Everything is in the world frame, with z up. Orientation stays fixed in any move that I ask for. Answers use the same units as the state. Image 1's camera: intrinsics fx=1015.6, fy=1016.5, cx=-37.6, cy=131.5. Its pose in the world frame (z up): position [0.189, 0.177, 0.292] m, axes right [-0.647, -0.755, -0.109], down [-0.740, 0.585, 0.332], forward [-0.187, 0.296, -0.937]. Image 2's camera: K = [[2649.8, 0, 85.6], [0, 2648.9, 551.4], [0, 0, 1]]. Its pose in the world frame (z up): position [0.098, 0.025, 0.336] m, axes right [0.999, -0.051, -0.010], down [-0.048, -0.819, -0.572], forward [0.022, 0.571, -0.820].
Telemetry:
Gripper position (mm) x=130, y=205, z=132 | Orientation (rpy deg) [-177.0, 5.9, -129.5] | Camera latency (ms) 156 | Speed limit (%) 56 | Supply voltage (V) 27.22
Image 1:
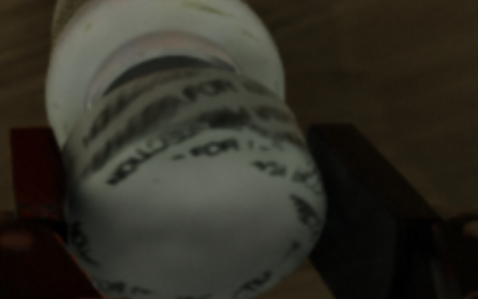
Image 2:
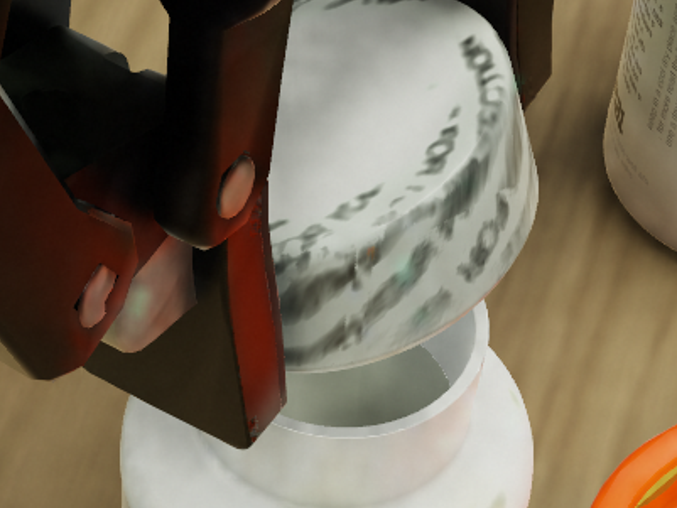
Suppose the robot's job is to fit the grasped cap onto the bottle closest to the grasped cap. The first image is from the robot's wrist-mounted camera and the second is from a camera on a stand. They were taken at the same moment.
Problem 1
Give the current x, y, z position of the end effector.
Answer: x=130, y=205, z=132

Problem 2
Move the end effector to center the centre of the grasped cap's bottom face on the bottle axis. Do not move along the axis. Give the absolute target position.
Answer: x=130, y=205, z=132
